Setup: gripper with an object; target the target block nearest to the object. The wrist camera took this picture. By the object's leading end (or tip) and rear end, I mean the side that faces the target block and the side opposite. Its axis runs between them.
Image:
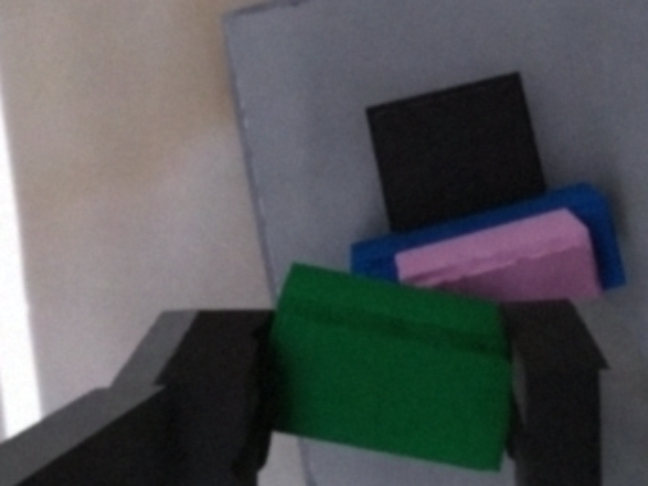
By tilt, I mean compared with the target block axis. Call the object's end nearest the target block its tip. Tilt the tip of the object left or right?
Left
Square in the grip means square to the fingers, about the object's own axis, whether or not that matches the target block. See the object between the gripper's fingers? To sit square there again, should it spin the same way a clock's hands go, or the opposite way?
It should spin the opposite way to a clock's hands, by 12°.
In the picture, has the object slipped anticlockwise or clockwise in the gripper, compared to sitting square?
clockwise
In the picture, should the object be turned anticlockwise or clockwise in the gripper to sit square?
anticlockwise
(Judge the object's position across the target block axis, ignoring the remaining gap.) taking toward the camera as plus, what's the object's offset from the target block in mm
+6.2 mm
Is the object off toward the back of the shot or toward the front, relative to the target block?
Toward the front
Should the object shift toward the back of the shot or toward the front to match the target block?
Toward the back
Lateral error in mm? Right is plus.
-18.6 mm
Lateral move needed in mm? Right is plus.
18.6 mm
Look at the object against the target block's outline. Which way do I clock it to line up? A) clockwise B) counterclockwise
B
